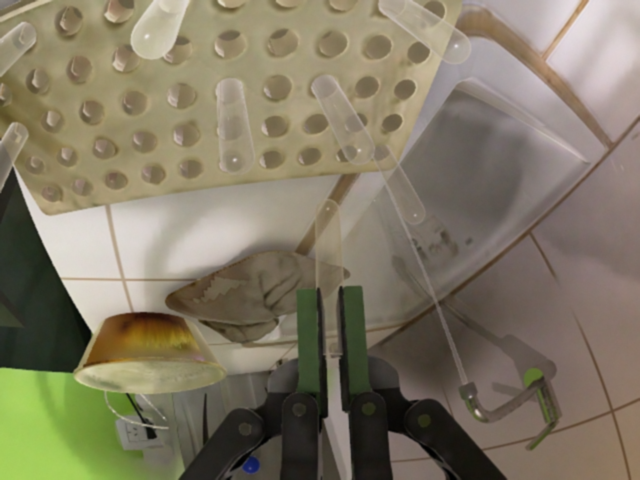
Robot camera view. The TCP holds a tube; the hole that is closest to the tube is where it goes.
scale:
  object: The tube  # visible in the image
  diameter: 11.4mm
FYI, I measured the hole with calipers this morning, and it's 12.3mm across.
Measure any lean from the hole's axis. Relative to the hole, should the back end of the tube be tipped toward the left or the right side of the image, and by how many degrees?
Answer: Toward the right side, 14 degrees
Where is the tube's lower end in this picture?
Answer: [327, 201]
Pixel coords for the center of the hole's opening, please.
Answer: [310, 156]
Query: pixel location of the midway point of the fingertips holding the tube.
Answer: [330, 299]
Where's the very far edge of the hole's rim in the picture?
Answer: [313, 164]
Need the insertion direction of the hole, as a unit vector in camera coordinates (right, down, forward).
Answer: [-0.25, -0.81, 0.52]
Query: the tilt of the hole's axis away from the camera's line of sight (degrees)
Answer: 44°
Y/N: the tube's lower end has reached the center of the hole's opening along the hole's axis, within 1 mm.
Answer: no
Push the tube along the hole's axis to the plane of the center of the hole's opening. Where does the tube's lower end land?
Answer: [310, 156]
